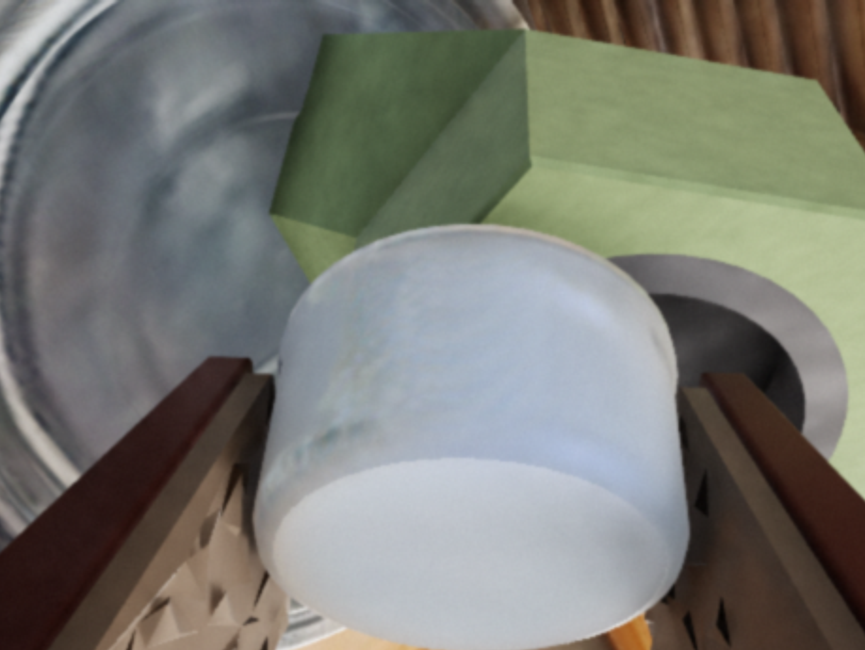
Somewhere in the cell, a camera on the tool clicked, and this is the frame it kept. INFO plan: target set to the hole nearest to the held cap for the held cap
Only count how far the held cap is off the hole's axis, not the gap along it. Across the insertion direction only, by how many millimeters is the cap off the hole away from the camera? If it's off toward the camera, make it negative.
-14.1 mm
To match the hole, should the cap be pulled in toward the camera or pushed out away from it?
Pushed out
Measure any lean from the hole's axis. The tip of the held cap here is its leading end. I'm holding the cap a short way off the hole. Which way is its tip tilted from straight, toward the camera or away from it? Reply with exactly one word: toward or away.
toward
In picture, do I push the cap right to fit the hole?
Yes
